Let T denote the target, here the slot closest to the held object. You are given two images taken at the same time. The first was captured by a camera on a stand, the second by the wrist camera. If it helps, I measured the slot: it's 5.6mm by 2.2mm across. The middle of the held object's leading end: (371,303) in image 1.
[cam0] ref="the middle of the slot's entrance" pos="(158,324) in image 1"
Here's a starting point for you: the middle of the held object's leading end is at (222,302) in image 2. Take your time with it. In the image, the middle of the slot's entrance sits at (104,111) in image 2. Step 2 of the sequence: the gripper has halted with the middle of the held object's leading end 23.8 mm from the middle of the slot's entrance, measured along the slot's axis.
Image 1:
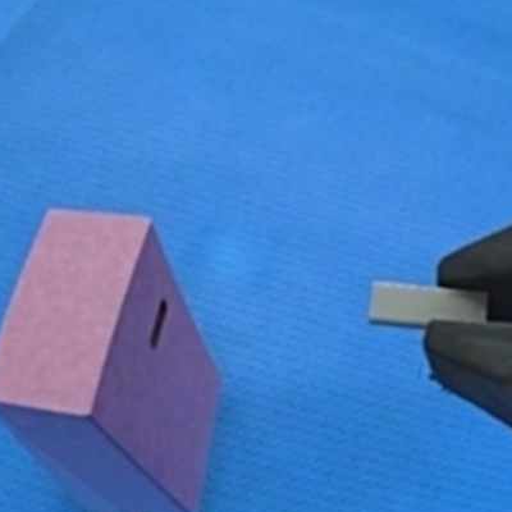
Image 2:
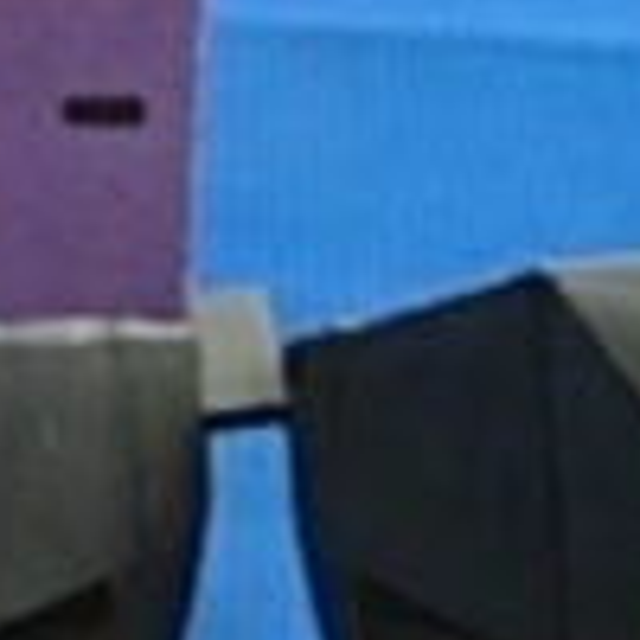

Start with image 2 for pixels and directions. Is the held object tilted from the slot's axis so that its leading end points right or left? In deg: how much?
1° left
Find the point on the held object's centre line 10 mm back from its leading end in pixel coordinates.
(239,389)
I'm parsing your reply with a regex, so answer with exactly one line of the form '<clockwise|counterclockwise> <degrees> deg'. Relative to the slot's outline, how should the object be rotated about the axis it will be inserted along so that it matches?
clockwise 8 deg
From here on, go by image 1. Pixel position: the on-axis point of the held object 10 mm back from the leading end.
(459,311)
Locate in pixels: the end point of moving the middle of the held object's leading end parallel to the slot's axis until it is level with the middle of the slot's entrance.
(175,281)
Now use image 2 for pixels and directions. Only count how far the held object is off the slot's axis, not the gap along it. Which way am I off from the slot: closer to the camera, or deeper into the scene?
Deeper into the scene.
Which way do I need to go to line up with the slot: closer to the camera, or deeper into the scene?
Closer to the camera.
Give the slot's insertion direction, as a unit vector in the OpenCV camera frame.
[-0.09, -0.50, 0.86]
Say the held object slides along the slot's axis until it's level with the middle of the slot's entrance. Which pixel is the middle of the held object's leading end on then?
(193,127)
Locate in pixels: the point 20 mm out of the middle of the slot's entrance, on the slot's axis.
(117,254)
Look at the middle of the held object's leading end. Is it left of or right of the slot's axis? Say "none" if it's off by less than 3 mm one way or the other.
Right
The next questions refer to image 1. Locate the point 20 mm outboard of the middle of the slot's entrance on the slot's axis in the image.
(329,343)
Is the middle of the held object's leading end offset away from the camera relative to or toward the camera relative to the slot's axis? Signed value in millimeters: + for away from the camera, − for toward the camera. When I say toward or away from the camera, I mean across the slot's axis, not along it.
4
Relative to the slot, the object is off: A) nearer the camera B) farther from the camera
B
